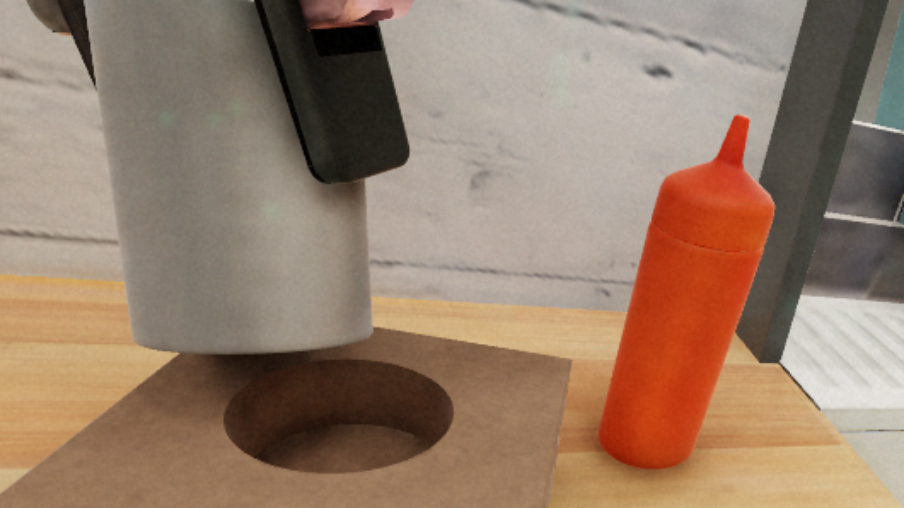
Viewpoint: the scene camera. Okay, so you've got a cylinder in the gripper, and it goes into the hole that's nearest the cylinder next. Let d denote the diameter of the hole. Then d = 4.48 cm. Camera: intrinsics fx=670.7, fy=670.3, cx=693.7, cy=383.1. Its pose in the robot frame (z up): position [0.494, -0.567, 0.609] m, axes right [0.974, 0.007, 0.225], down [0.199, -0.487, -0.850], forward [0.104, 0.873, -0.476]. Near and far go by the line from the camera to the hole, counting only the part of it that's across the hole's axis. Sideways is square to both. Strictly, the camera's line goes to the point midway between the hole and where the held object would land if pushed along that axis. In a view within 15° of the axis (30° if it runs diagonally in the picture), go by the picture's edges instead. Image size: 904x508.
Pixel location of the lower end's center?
(262,335)

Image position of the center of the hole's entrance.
(346,409)

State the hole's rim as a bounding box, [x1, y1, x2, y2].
[224, 359, 453, 473]

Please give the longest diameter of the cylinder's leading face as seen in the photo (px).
240 px

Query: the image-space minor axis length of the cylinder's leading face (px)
33 px

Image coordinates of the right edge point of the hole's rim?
(452,402)

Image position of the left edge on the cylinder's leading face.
(134,339)

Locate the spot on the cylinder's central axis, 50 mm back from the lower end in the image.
(239,87)

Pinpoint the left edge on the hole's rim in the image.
(223,417)

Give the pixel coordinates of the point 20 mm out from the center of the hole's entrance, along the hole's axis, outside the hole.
(344,329)

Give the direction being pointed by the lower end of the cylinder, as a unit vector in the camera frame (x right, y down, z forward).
[-0.05, 0.97, 0.23]

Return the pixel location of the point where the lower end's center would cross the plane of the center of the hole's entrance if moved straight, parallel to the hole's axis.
(266,381)

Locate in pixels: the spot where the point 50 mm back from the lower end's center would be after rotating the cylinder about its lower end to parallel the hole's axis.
(239,91)

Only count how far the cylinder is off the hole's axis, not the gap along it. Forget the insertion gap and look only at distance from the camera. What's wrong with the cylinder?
Too far from the camera.

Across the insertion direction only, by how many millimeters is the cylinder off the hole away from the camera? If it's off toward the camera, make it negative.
+13.3 mm

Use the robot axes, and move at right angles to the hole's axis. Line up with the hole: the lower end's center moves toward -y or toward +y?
-y

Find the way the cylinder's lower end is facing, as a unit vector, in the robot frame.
[0.17, -0.28, -0.95]

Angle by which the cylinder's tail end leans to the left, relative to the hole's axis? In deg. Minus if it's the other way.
1

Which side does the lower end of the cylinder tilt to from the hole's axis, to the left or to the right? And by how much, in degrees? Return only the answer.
right, 1°

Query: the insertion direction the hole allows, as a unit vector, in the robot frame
[0.00, 0.00, -1.00]

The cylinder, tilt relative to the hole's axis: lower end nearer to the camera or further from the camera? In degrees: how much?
nearer, 19°

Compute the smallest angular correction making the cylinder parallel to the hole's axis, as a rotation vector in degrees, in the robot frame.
[16, 10, 0]
